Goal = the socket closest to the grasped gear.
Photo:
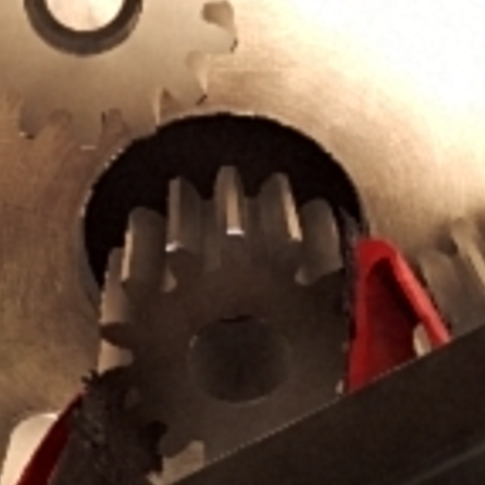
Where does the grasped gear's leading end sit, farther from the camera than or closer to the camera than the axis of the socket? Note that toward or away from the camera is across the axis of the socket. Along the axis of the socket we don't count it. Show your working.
Leading end at [232, 282], socket at [223, 252]
Gap along the axis ≈ 6.6 mm
Pushed straight in, it lands at [231, 265]
Its miss has a component of 12.8 px farther from the camera
Scale that way ≈ 5.17 px/mm
Offset = 12.8 / 5.17 = 2.5 mm
So: Farther
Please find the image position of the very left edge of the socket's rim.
[79, 260]
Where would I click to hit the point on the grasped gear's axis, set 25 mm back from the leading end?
[238, 361]
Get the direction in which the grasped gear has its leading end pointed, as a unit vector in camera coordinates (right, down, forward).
[0.04, -0.52, 0.85]
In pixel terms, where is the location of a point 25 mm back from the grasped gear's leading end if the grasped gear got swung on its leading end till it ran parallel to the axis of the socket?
[236, 359]
